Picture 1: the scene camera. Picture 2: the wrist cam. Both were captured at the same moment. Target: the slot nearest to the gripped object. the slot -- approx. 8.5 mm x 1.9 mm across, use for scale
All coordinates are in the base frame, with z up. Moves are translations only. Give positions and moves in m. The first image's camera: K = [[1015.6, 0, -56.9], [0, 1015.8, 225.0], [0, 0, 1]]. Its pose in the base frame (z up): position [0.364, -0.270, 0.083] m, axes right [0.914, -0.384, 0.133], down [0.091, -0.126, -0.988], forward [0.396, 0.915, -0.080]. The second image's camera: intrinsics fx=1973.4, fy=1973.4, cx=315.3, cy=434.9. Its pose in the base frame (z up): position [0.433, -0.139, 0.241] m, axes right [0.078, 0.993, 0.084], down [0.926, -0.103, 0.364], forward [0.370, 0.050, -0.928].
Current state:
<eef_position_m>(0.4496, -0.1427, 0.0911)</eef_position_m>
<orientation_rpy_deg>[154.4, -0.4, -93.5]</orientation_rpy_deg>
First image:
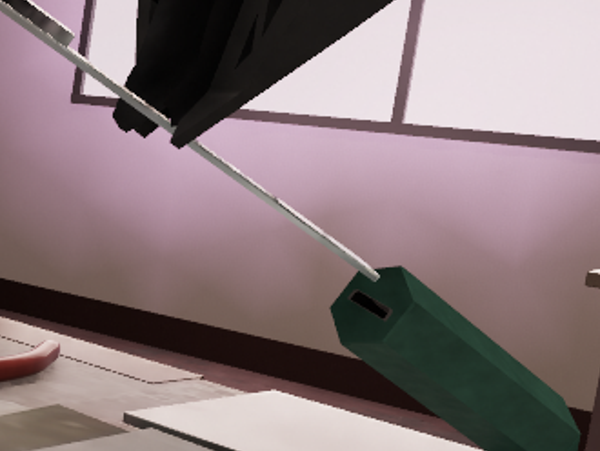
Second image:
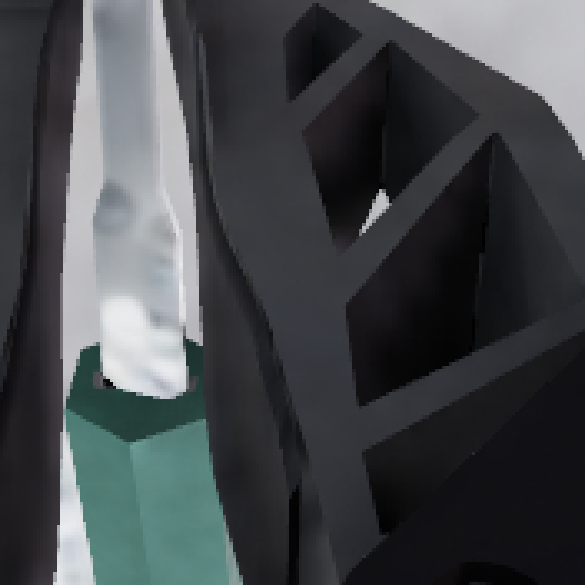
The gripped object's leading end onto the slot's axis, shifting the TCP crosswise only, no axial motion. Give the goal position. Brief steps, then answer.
Now at (0.4496, -0.1427, 0.0911)
Move by (-0.0019, -0.0001, -0.0040)
x: 0.4496 - 0.0019 = 0.4477
y: -0.1427 - 0.0001 = -0.1428
z: 0.0911 - 0.0040 = 0.0871
=> (0.4477, -0.1428, 0.0871)
